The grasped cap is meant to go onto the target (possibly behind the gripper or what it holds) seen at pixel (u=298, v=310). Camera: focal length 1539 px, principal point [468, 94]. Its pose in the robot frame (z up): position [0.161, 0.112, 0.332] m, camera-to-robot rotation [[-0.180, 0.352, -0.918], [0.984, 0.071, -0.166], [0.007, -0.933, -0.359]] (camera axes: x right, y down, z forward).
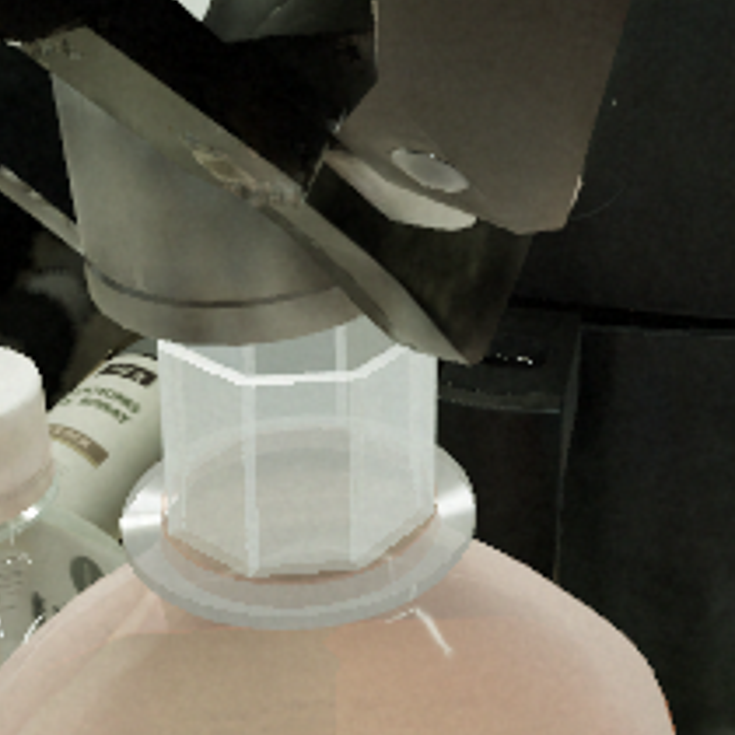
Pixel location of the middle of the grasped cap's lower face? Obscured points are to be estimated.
[263, 256]
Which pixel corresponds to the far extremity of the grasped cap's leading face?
[261, 178]
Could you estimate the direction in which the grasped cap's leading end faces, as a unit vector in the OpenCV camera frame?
[0.08, 0.91, 0.42]
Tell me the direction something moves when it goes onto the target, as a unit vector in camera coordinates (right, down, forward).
[-0.01, 0.93, 0.36]
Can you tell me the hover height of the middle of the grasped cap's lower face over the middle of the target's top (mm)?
4.1 mm
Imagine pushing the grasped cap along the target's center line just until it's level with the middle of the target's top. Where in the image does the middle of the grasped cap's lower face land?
[265, 296]
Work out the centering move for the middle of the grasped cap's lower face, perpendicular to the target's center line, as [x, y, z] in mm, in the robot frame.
[2.1, 3.8, 0.0]
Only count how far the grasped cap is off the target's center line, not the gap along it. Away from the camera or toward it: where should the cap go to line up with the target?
Toward it
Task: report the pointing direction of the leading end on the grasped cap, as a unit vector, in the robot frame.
[-0.08, 0.08, -0.99]
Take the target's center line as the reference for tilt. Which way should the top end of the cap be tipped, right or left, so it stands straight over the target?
It should be tipped right.
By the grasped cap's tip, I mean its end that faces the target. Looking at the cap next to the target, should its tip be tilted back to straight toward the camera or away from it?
Its tip should be tilted back toward the camera.
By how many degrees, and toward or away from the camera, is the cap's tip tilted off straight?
3 degrees, away from the camera.
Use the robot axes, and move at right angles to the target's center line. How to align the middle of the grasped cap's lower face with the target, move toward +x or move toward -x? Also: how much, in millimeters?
+x, 2.1 mm
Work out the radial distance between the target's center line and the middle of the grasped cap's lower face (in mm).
4.3 mm
